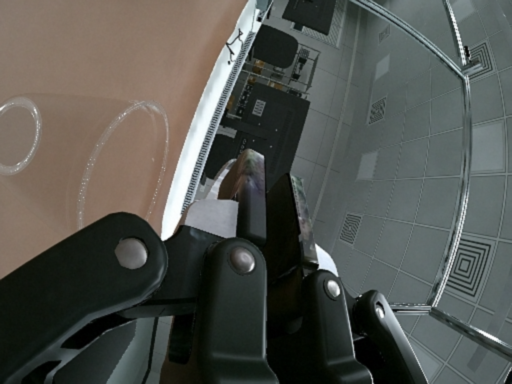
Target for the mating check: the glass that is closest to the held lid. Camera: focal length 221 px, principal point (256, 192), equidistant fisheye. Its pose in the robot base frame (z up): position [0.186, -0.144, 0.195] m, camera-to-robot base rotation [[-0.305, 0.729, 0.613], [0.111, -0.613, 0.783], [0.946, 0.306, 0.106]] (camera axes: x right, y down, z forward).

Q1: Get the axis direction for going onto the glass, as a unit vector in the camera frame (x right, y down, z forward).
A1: [-0.95, -0.31, -0.11]

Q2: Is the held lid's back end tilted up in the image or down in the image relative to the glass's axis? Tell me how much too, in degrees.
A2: 2° down

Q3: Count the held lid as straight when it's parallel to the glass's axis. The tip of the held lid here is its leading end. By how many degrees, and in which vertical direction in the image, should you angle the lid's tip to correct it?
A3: 2° down

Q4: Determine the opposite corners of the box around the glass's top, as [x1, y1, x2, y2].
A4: [81, 100, 170, 267]

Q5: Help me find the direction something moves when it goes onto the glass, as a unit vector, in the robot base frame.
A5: [0.00, 0.00, -1.00]

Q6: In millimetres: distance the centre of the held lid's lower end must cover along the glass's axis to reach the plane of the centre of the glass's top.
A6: 44 mm

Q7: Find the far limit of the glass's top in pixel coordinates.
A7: (157, 200)

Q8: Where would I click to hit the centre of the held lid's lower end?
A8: (195, 246)

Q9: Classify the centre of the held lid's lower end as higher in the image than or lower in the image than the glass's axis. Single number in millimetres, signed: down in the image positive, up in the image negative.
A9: +20

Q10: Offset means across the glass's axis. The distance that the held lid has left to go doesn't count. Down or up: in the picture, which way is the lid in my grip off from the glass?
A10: down

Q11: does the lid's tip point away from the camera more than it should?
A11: no

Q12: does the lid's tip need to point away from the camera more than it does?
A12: yes

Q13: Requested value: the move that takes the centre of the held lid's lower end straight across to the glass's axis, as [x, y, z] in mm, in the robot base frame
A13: [-11.5, 16.5, 0.0]

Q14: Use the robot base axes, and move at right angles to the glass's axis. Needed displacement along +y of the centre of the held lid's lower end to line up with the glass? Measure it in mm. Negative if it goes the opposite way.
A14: +16

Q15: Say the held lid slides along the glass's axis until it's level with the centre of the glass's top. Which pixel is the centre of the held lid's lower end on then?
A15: (123, 219)

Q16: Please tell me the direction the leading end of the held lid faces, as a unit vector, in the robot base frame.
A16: [-0.22, -0.13, -0.97]

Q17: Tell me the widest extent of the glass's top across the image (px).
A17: 174

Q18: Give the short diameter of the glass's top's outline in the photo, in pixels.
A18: 74

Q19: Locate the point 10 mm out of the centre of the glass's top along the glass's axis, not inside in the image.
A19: (150, 192)
